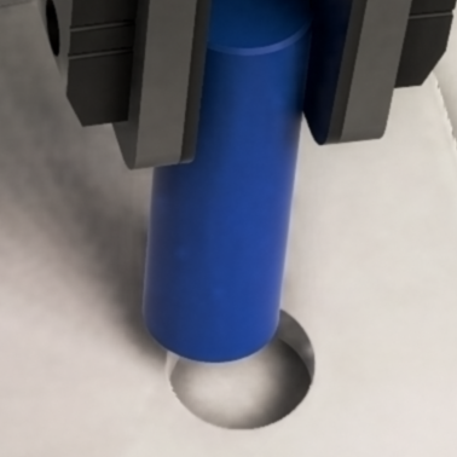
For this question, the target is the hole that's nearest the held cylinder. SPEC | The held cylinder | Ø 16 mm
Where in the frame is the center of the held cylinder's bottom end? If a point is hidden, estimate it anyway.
(210, 315)
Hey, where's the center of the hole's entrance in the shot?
(240, 362)
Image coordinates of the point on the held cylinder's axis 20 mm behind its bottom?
(222, 193)
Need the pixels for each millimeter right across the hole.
8.5
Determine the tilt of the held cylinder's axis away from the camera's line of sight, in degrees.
44
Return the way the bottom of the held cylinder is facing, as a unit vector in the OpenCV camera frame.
[-0.10, 0.67, 0.73]
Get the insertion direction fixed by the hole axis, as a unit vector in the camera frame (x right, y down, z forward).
[-0.04, 0.45, 0.89]
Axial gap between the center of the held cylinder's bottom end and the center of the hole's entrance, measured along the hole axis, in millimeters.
2.5 mm
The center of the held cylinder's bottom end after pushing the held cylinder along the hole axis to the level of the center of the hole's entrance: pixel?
(210, 325)
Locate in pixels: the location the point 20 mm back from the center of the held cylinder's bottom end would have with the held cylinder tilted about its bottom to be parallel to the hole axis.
(209, 231)
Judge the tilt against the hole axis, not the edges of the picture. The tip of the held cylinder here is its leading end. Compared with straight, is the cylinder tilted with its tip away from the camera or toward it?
It's tilted with its tip toward the camera.
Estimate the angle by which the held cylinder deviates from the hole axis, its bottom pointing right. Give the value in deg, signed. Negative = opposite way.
-4
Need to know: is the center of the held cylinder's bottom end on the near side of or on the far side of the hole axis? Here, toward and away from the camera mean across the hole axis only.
far side
